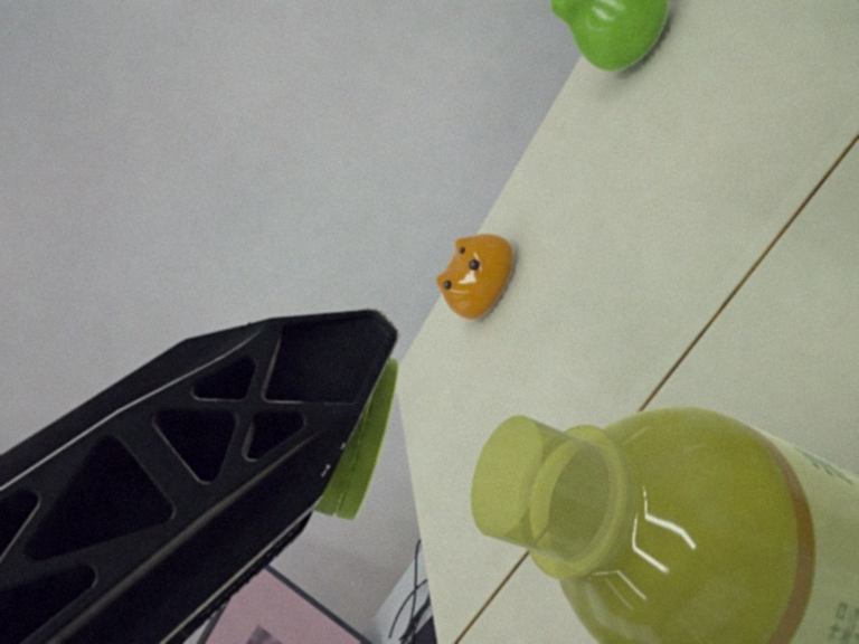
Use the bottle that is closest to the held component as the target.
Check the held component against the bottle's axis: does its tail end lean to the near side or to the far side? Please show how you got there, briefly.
Leading end at [376, 437]
10 mm back along its center line: [322, 423]
If it were straight, that would be at [324, 419]
The difference has a component of 2.5 px to the far side
At about 1.18 px/mm, that's 2.5 / 1.18 = 2.1 mm
Its tail end leans asin(2.1 / 10) = 12° that way, so its leading end points to the near side
So: Far side

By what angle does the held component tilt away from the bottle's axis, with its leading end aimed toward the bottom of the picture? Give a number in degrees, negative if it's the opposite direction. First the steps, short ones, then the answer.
Leading end at [376, 437]
10 mm back along its center line: [322, 423]
If it were straight, that would be at [324, 419]
The difference has a component of 4.5 px toward the bottom of the picture
At about 5.81 px/mm, that's 4.5 / 5.81 = 0.8 mm
Its tail end leans asin(0.8 / 10) = 5° that way, so its leading end points toward the top of the picture
So: -5

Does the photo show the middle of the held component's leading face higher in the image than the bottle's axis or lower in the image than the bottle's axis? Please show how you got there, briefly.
Leading end at [376, 437], bottle at [503, 473]
Gap along the axis ≈ 27.1 mm
Pushed straight on, it lands at [500, 482]
Its miss has a component of 8.8 px toward the bottom of the picture
Scale that way ≈ 5.23 px/mm
Offset = 8.8 / 5.23 = 1.7 mm
So: Lower
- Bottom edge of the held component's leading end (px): [353, 520]
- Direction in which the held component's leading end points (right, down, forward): [0.95, 0.29, 0.13]
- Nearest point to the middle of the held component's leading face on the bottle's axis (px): [379, 428]
